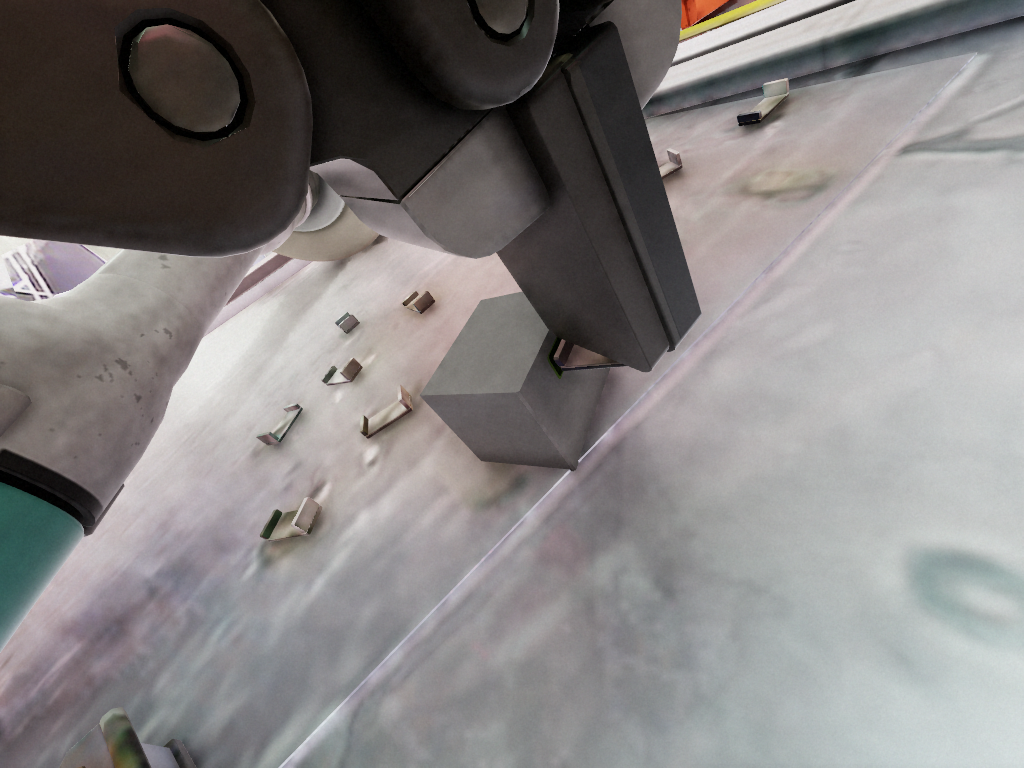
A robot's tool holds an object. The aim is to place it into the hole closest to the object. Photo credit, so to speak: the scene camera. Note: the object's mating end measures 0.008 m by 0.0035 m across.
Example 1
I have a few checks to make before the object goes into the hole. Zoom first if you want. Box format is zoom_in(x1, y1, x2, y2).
zoom_in(470, 300, 590, 420)
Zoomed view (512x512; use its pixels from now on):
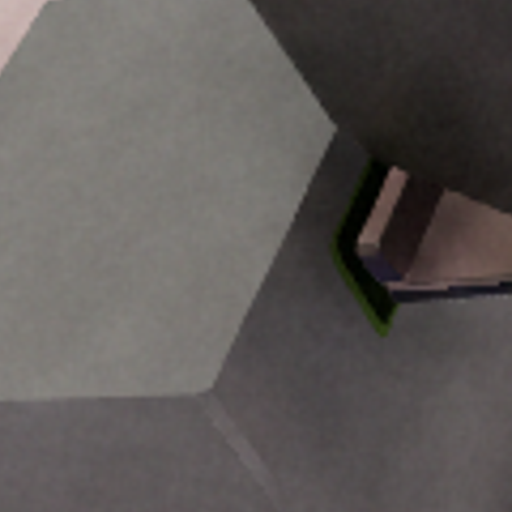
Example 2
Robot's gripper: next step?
Swing the object's rear end 5° away from the viewer, pivoting on its leading end. Turn it 3° clockwise, as seen from its rear end. Move the object 4 mm away from the viewer. Then guide it straight in.
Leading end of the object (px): [405, 207]
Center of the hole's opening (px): [395, 207]
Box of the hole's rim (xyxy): [333, 89, 451, 329]
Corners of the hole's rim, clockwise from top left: [405, 89], [451, 172], [384, 329], [333, 246]
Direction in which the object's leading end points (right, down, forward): [-0.73, 0.04, 0.68]
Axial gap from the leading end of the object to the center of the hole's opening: 3 mm
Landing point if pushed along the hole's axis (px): [353, 213]
